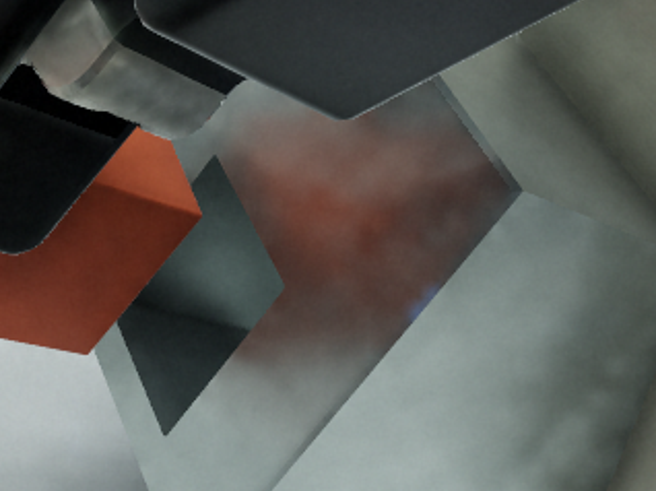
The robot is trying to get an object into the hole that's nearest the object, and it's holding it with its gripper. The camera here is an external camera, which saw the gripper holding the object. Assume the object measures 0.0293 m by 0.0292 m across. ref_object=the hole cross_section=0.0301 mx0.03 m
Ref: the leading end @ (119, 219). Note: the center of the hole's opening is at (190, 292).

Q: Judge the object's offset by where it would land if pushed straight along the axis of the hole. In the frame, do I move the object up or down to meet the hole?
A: down

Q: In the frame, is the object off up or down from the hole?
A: up

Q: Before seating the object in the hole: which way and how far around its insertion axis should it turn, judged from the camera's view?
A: counterclockwise 3°

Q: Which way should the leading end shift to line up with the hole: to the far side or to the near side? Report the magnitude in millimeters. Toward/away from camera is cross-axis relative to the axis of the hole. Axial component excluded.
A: 10 mm to the near side
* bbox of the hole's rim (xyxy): [106, 153, 285, 438]
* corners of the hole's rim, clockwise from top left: (214, 153), (285, 287), (164, 438), (106, 297)
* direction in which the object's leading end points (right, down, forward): [0.59, 0.25, 0.77]
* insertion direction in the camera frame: [0.59, 0.25, 0.77]
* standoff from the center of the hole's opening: 8 mm
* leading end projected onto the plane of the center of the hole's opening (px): (166, 232)
